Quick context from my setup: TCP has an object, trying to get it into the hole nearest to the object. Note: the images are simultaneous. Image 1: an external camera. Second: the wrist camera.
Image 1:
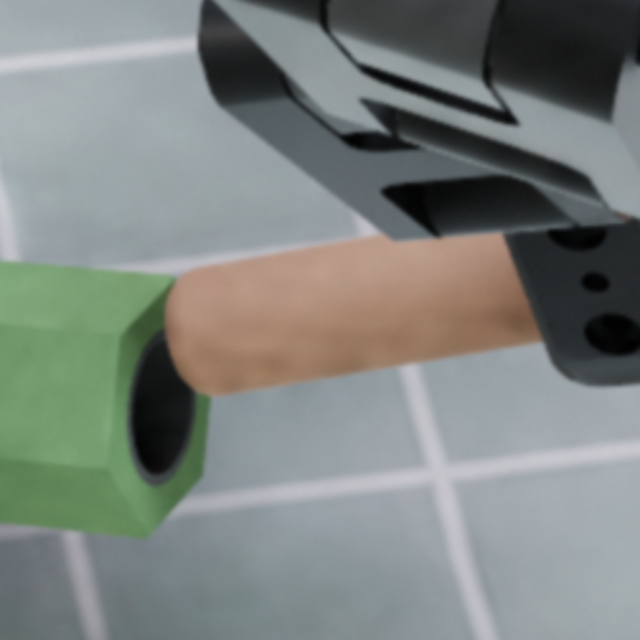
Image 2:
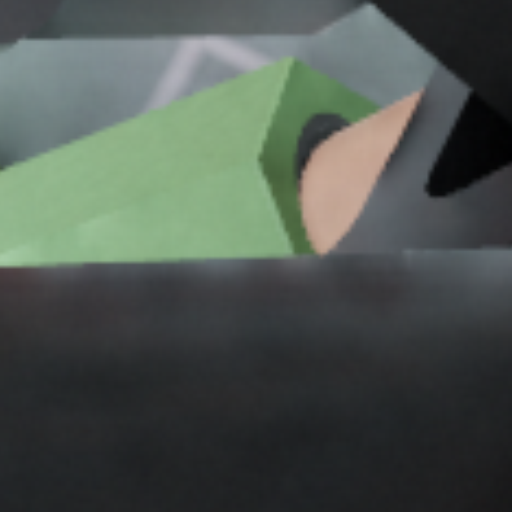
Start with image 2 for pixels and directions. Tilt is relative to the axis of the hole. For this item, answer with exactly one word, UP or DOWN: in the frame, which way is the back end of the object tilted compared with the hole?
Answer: UP
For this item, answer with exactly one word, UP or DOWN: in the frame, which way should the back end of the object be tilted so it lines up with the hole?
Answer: DOWN
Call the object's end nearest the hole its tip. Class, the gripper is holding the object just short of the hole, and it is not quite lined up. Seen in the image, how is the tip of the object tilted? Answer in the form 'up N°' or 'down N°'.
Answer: down 4.4°
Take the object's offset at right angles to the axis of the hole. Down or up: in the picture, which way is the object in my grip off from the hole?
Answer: down
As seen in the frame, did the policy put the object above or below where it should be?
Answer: Below
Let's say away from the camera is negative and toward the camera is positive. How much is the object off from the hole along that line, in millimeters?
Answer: +10.0 mm
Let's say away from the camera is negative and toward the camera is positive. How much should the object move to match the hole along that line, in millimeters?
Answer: -10.0 mm
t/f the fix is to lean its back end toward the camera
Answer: false
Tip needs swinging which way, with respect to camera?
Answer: Toward the camera.
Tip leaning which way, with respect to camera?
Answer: Away from the camera.
